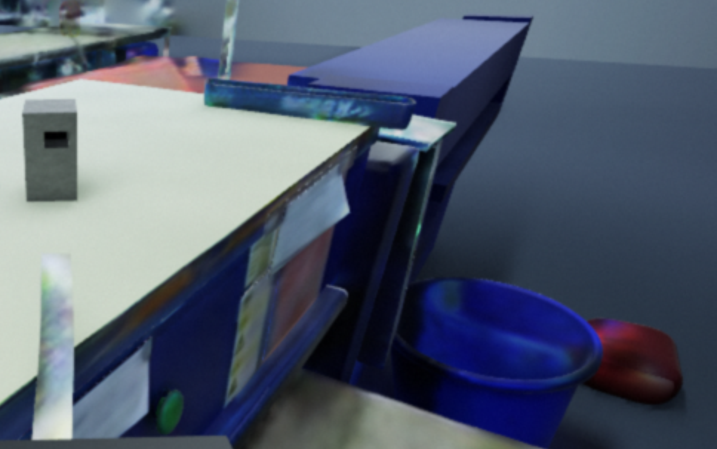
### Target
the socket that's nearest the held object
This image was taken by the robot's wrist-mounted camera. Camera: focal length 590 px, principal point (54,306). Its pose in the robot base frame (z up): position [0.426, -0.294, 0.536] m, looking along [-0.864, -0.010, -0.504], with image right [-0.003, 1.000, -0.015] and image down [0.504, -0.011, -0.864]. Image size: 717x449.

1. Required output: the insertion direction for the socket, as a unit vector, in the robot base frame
[-1.00, 0.00, 0.00]

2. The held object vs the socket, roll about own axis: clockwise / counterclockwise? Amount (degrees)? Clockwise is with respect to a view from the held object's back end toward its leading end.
clockwise, 6°

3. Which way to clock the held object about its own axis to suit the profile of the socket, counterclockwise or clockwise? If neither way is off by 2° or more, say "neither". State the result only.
counterclockwise

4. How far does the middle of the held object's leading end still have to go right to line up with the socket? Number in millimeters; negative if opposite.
-0.1

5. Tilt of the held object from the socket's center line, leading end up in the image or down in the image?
up

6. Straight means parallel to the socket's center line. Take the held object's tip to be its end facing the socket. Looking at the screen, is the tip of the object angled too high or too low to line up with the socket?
Too high

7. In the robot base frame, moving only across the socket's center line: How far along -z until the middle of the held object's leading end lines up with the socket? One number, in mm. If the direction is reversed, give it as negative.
-5.4

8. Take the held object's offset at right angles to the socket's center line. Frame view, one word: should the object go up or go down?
up

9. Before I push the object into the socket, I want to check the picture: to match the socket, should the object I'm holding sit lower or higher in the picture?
higher

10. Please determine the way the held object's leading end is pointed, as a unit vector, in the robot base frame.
[-0.97, -0.01, 0.25]

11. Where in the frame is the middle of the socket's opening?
(56,139)

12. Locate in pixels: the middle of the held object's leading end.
(55,259)

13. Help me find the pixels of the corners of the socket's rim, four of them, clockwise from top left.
(43,131), (68,131), (68,147), (43,148)

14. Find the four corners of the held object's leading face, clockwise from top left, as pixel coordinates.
(41,252), (70,253), (69,265), (40,264)

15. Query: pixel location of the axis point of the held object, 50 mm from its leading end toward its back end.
(57,329)

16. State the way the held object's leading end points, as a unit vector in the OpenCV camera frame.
[-0.01, -0.71, 0.71]

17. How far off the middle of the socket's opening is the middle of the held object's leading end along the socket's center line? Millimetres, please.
Unclear from nearly end-on: about 193 to 244 mm. A side view would settle it.

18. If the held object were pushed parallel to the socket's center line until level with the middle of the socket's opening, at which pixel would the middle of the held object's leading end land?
(56,146)

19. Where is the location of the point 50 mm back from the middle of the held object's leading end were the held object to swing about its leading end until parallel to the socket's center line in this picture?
(55,307)
